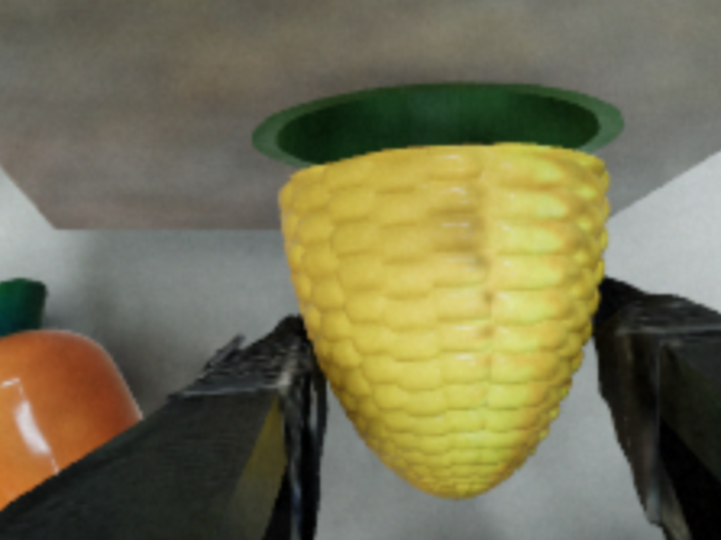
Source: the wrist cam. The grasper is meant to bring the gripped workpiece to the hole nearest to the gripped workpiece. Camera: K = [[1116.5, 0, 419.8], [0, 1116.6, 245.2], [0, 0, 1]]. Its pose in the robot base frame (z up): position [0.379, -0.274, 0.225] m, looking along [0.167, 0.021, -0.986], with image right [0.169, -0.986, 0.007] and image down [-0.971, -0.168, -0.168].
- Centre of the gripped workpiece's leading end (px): (443, 183)
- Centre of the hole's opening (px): (437, 138)
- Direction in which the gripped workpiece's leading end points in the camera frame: [-0.05, -0.98, 0.17]
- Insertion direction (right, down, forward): [-0.03, -0.99, 0.17]
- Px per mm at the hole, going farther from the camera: 2.0
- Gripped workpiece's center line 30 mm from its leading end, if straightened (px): (451, 428)
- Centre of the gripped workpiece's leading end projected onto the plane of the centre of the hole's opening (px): (441, 126)

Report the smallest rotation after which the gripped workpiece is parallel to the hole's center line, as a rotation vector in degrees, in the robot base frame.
[0, 0, -1]

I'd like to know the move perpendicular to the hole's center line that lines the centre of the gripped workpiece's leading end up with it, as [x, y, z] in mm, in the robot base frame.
[-0.1, 0.3, -5.4]

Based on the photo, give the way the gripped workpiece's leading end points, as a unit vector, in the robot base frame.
[0.98, 0.22, 0.00]

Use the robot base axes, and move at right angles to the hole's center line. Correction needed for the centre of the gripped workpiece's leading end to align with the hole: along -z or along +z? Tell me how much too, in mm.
-z, 5.4 mm

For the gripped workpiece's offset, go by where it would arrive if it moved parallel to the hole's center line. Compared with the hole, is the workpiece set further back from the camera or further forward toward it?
Further forward
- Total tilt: 1°
